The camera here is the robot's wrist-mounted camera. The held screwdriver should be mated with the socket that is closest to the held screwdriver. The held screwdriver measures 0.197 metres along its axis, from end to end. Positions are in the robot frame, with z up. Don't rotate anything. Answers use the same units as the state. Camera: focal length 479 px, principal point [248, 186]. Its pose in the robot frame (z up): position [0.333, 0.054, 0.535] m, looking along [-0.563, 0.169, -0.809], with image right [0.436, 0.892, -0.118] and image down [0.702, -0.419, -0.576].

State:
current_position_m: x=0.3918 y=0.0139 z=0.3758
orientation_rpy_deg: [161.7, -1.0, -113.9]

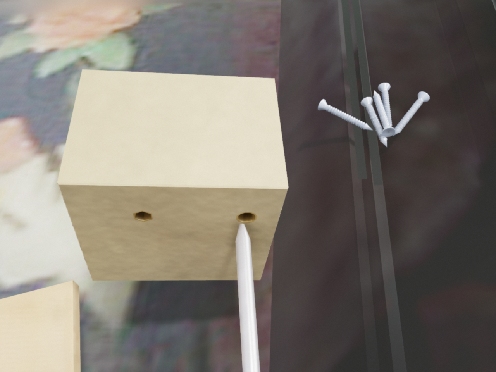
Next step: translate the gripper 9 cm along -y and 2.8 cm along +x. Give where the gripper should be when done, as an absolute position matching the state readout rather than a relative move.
x=0.4198 y=-0.0761 z=0.3758
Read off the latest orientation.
[161.7, -1.0, -113.9]
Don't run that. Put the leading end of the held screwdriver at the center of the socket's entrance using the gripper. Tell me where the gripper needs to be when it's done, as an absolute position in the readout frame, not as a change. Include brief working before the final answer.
Now at x=0.3918 y=0.0139 z=0.3758
Move by x=0.0000 y=0.0023 z=0.0030
x: 0.3918 + 0.0000 = 0.3918
y: 0.0139 + 0.0023 = 0.0162
z: 0.3758 + 0.0030 = 0.3788
=> x=0.3918 y=0.0162 z=0.3788
